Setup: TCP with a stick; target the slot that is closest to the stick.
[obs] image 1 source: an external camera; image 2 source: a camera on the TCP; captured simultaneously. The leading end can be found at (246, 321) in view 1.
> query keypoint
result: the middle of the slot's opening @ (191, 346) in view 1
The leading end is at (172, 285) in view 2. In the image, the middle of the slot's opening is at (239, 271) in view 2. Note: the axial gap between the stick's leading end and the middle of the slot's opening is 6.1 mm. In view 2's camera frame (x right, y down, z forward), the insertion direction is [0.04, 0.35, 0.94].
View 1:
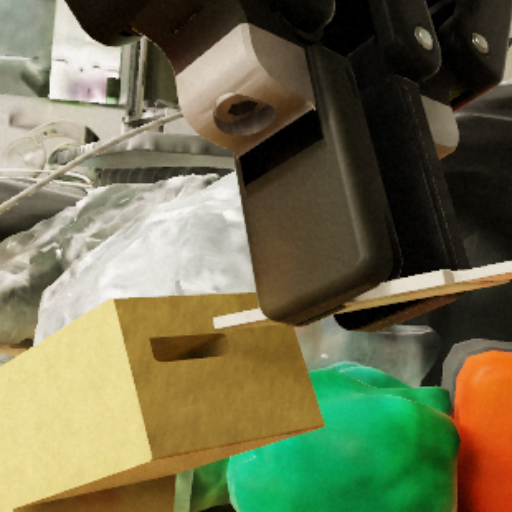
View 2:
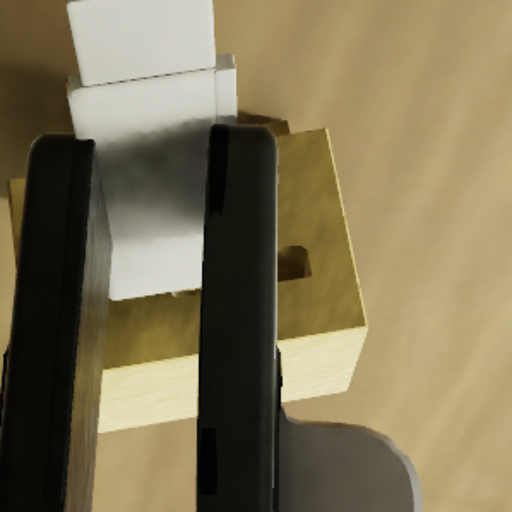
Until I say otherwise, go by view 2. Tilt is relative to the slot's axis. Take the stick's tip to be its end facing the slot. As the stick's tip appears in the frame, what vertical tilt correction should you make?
Tip tilted up
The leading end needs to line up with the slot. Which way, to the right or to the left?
Right
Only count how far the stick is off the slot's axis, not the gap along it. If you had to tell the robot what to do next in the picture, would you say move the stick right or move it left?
I'd say move it right.
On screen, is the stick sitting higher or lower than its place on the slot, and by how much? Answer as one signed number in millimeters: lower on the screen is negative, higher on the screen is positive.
-3.2 mm
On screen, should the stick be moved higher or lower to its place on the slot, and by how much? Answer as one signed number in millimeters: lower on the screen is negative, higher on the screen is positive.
+3.2 mm
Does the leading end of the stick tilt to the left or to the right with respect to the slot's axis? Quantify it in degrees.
Left, 1°
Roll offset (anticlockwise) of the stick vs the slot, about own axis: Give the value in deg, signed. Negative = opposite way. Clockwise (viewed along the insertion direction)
0
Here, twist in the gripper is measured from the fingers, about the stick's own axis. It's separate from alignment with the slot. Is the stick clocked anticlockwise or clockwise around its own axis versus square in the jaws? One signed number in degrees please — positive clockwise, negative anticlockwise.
-11
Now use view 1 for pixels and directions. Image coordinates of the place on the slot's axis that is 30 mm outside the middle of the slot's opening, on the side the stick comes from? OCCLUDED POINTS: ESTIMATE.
(322, 283)
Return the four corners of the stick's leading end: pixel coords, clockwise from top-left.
(211, 318), (277, 312), (279, 324), (213, 331)
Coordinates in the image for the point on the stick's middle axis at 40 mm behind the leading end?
(453, 281)
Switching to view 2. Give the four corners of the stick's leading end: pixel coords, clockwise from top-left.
(107, 287), (234, 267), (238, 283), (109, 303)
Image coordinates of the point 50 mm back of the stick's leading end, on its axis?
(144, 29)
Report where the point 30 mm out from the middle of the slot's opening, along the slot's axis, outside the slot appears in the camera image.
(234, 195)
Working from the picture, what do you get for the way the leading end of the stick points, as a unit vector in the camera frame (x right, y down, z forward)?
[0.02, 0.53, 0.85]
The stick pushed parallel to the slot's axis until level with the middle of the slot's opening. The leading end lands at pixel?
(175, 297)
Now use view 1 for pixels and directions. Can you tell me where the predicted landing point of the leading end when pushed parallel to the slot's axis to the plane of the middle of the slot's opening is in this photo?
(223, 332)
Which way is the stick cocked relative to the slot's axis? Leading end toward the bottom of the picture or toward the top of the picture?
Up
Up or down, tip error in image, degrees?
Up 10°
